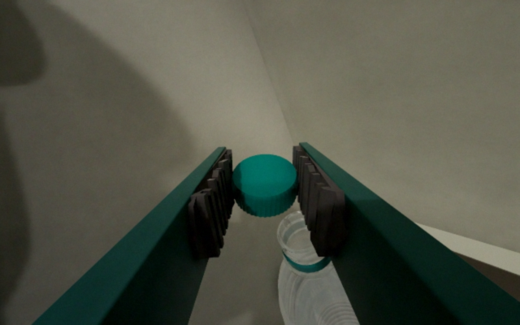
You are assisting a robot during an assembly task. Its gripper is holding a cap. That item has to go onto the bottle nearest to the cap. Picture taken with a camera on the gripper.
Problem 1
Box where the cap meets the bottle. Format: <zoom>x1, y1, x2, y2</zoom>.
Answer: <zoom>200, 120, 370, 290</zoom>
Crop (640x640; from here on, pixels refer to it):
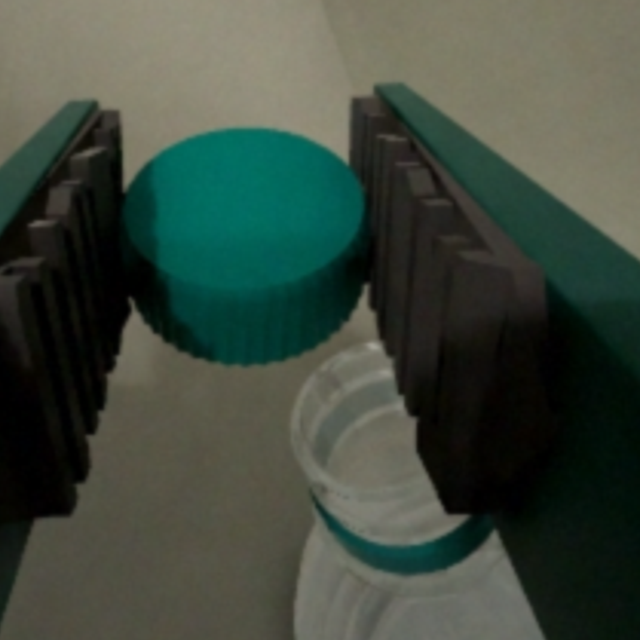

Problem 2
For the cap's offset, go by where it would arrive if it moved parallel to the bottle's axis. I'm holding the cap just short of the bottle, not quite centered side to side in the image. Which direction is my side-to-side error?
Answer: Leftward.

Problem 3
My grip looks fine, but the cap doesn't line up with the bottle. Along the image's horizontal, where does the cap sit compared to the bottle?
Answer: To the left of it.

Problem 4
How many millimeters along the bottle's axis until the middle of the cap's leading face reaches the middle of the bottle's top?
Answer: 30.4 mm

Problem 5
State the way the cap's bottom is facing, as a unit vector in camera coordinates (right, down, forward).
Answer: [0.06, 0.79, 0.61]

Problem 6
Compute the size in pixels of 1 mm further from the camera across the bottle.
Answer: 5.6

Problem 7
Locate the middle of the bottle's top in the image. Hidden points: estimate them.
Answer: (375, 406)

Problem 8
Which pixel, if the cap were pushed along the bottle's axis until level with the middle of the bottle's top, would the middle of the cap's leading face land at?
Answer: (321, 412)

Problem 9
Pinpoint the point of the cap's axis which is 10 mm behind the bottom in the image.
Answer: (242, 207)

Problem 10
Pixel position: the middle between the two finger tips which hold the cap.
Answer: (239, 175)

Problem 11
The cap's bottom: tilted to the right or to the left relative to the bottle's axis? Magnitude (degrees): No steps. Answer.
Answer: Left, 17 deg

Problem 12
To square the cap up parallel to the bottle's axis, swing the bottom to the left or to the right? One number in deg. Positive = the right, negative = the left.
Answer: 17

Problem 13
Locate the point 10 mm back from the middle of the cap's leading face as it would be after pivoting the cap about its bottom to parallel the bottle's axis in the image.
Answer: (215, 201)

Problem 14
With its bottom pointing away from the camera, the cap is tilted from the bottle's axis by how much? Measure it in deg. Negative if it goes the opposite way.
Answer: 18

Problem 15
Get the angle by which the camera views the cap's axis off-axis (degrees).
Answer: 42 deg

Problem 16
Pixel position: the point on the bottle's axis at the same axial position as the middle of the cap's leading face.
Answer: (304, 248)

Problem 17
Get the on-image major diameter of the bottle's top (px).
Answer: 189 px

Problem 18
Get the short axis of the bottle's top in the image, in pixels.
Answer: 158 px

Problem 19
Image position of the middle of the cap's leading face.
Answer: (245, 261)

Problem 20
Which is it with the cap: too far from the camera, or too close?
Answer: Too far from the camera, 3.3 mm.

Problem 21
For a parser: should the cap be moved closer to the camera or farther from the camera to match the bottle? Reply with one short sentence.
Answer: It should be moved closer to the camera.
